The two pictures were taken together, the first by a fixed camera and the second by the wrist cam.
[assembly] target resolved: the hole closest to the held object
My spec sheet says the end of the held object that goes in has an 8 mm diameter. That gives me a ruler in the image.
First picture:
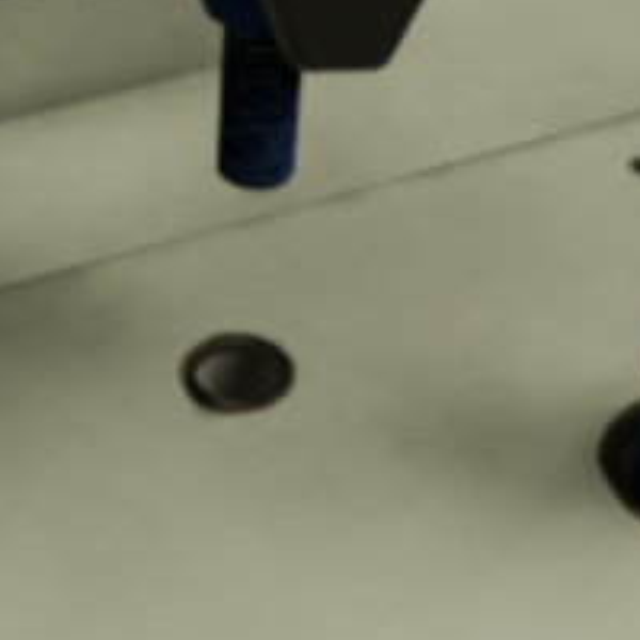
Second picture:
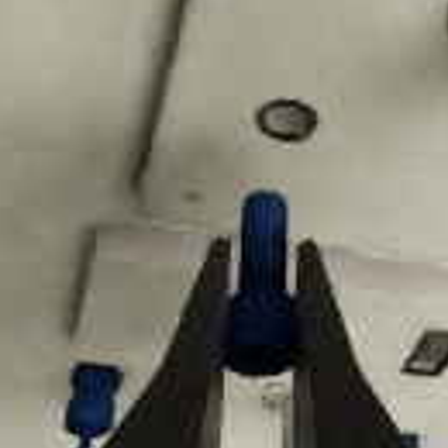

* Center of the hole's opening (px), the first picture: [236, 372]
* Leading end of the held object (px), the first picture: [255, 170]
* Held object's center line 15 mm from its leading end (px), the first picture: [262, 46]
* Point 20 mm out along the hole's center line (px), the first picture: [238, 228]
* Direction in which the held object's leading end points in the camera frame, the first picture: [0.03, 0.79, 0.61]
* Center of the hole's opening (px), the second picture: [287, 121]
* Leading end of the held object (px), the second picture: [265, 204]
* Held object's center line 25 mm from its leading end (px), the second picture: [260, 338]
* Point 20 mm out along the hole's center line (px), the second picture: [285, 206]
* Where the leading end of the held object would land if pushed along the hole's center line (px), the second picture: [269, 104]
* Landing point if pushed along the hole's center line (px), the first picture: [251, 338]
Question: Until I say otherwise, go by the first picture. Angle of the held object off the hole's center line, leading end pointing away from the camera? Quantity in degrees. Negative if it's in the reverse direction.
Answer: -1
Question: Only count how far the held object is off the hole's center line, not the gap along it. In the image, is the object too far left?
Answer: No
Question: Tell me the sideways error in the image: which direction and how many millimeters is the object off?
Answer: Right, 1.6 mm
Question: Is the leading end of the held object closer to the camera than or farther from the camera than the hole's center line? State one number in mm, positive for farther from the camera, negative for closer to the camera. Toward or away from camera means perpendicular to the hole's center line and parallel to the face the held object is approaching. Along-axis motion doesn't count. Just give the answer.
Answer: 5.8
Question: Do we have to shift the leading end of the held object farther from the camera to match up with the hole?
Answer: No
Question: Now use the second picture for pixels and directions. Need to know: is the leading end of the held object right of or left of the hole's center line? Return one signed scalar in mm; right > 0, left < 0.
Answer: -3.6
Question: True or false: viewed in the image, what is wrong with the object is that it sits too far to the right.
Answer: False
